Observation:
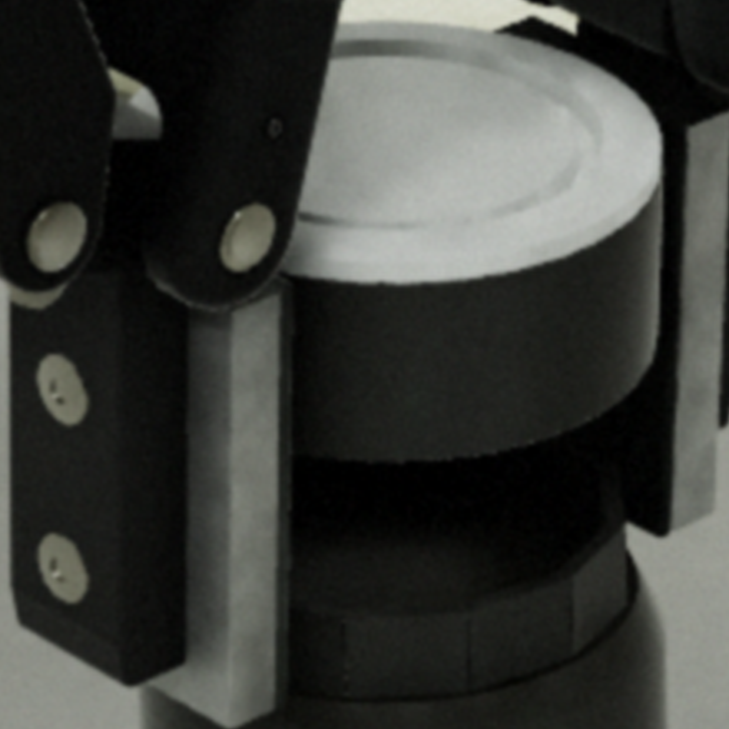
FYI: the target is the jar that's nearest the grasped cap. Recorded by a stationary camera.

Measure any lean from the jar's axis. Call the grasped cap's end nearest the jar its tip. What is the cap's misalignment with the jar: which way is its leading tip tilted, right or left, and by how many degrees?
Left, 3 degrees
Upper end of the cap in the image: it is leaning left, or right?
right
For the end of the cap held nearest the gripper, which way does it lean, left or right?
right
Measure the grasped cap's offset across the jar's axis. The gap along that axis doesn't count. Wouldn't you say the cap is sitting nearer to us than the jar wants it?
No
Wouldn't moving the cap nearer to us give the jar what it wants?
Yes
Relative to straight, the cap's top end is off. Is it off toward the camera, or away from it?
toward
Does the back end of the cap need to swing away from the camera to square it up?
Yes
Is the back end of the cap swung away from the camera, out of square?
No
